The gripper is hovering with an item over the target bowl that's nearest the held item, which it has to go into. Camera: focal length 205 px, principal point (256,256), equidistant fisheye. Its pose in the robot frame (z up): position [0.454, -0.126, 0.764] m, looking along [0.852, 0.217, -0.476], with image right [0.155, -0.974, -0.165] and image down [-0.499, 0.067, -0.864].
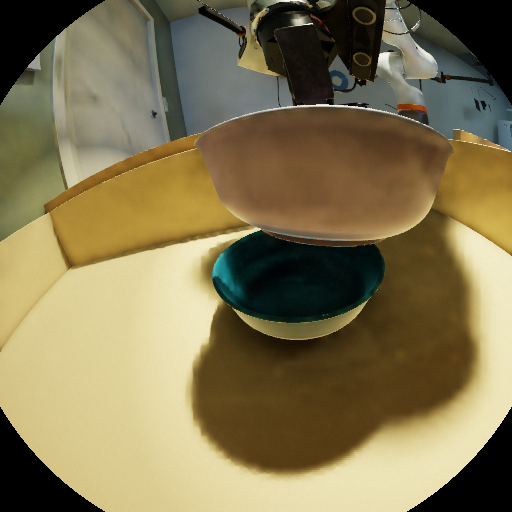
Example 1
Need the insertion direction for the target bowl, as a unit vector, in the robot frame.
[0.00, 0.00, -1.00]
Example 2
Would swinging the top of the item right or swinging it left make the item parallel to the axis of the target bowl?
left
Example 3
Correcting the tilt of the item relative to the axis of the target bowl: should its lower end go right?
yes
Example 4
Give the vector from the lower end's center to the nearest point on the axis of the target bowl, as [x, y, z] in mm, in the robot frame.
[22.5, 15.4, 0.0]
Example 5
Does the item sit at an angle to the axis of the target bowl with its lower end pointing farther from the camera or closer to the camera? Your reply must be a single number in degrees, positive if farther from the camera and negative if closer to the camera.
-7
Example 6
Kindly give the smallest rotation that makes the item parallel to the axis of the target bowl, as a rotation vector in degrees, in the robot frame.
[-5, -6, 0]
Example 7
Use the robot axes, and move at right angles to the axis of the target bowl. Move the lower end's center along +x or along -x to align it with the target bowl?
+x
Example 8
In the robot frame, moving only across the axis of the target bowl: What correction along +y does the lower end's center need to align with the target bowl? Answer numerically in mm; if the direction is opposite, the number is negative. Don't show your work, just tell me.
15
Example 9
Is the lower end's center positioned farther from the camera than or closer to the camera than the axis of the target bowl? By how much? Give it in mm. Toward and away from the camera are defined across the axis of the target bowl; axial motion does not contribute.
closer, 22 mm
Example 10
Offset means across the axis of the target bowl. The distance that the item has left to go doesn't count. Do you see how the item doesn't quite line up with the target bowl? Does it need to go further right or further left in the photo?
It needs to go further left.
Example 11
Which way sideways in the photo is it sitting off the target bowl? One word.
right
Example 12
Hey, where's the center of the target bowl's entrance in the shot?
(297,255)
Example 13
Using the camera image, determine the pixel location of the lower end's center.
(324,223)
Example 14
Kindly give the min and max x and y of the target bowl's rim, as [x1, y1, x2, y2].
[216, 224, 381, 315]
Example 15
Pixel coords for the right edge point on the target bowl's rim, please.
(377,252)
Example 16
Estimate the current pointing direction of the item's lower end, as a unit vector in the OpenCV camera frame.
[0.06, 0.92, 0.40]
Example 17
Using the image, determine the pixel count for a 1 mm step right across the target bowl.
1.5
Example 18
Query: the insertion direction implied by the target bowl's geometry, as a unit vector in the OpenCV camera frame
[0.17, 0.86, 0.48]
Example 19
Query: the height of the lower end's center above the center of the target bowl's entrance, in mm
31 mm
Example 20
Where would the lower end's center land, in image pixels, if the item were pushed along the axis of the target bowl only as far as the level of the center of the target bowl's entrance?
(324,273)
